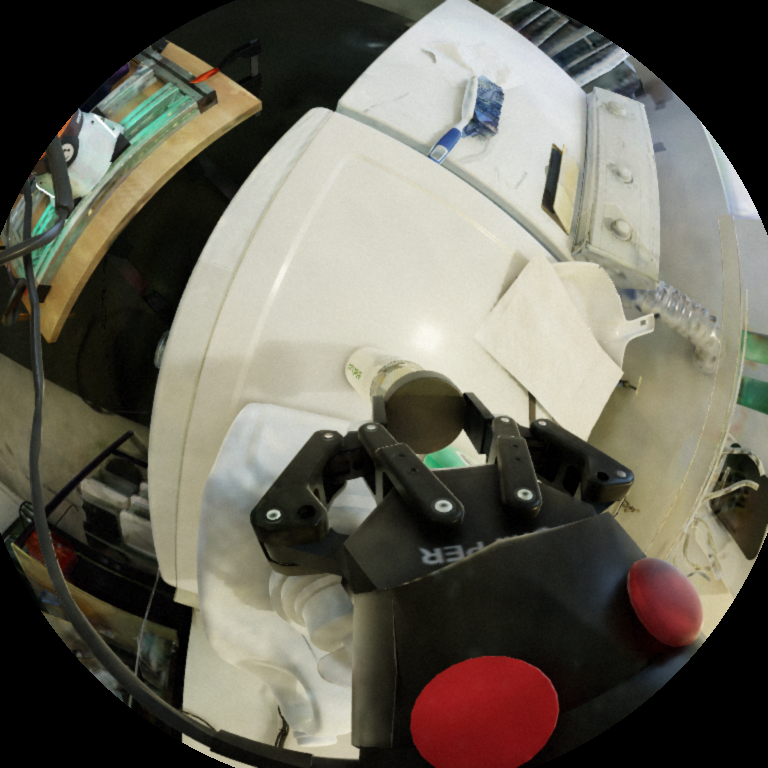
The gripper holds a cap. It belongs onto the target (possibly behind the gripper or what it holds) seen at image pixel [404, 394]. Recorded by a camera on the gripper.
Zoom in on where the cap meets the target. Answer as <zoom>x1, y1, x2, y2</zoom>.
<zoom>320, 340, 460, 480</zoom>
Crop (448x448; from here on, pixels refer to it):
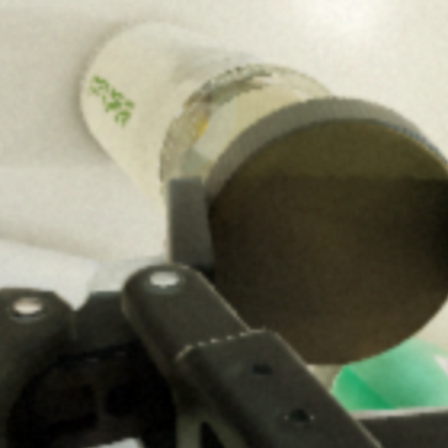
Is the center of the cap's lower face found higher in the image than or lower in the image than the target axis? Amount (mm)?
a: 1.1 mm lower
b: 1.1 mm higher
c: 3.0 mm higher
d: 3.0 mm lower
d
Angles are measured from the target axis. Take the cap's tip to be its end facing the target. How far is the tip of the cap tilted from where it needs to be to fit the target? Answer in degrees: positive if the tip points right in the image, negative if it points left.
+13.4°
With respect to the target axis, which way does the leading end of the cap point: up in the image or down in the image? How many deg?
Up, 6.0 degrees
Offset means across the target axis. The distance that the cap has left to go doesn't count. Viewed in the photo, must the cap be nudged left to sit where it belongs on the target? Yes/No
Yes
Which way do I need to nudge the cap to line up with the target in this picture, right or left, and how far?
Left, 1.4 mm
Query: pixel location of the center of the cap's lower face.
(326, 222)
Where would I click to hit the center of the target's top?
(270, 174)
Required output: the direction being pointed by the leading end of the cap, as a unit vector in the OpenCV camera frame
[-0.08, -0.33, 0.94]
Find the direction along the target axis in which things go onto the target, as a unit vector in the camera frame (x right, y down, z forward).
[-0.31, -0.22, 0.93]
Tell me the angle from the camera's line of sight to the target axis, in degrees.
26.9 degrees
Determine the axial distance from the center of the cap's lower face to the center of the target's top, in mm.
25.8 mm
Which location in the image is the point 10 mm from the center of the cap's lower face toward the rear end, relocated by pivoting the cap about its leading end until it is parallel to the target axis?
(349, 238)
